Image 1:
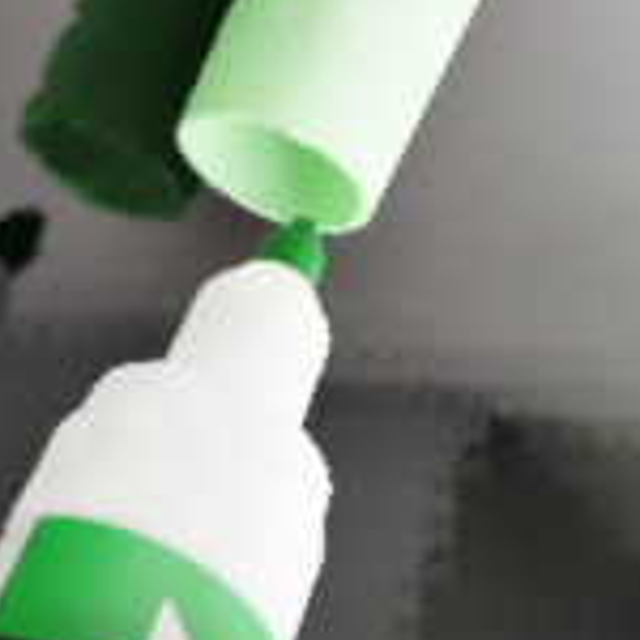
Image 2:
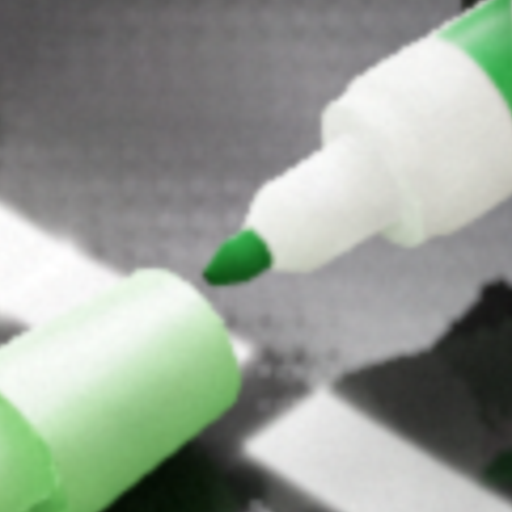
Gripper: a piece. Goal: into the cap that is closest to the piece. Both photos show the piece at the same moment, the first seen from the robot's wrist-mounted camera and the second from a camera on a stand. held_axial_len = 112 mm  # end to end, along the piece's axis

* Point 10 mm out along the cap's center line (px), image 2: (255, 292)
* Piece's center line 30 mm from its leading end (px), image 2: (462, 119)
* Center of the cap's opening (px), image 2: (181, 341)
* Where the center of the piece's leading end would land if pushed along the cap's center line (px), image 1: (326, 177)
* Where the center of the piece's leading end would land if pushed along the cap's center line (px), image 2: (177, 299)
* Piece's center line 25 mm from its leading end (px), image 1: (171, 529)
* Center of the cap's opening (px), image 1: (272, 173)
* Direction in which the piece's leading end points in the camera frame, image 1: [0.35, -0.59, 0.73]
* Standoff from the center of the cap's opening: 3.9 mm
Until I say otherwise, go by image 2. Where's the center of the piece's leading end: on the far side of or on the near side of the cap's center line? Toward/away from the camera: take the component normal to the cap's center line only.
Near side
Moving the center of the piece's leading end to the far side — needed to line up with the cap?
Yes
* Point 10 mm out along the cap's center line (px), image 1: (216, 291)
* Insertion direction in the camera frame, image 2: [-0.76, 0.50, -0.41]
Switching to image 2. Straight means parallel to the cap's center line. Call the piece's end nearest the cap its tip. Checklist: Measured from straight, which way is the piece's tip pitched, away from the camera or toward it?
The tip is pitched 16° away from the camera.
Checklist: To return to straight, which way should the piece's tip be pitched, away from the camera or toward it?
The tip should be pitched 16° toward the camera.
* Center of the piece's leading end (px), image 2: (207, 279)
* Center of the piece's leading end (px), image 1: (306, 223)
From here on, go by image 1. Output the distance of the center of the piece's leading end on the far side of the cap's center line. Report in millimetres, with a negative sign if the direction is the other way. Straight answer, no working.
-3.4
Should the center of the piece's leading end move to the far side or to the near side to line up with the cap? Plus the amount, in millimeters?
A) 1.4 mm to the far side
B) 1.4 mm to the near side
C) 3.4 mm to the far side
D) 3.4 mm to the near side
C
